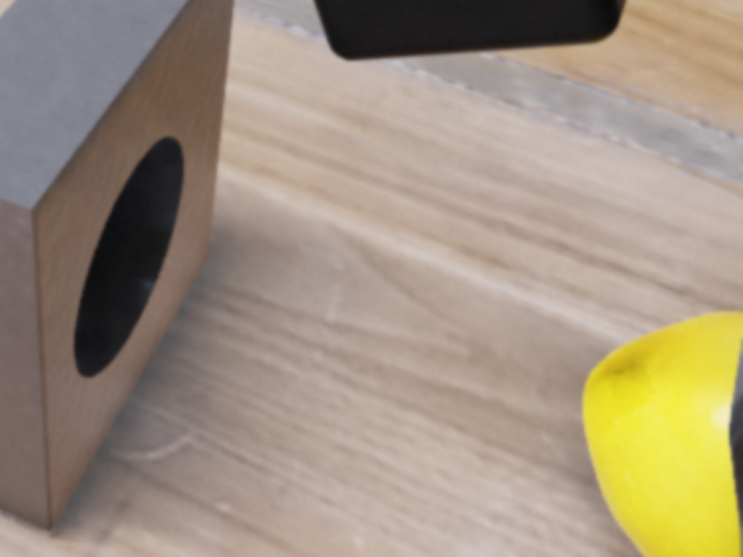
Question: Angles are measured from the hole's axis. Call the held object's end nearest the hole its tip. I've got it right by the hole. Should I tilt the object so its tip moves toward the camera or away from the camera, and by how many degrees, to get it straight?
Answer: Tip away from the camera, 8°

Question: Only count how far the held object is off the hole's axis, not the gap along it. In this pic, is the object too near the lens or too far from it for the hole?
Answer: Too far

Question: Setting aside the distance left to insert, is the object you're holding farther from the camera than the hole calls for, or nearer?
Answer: Farther

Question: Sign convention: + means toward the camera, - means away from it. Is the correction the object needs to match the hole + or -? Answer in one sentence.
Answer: The correction is +.

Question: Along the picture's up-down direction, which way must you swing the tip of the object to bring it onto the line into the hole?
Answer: Downward

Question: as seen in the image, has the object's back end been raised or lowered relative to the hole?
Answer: it's been lowered.

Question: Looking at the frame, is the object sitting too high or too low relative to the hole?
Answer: Too high

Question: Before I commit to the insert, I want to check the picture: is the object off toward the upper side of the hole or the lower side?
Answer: It's off toward the upper side in the picture.

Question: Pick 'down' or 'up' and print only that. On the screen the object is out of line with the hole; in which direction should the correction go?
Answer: down
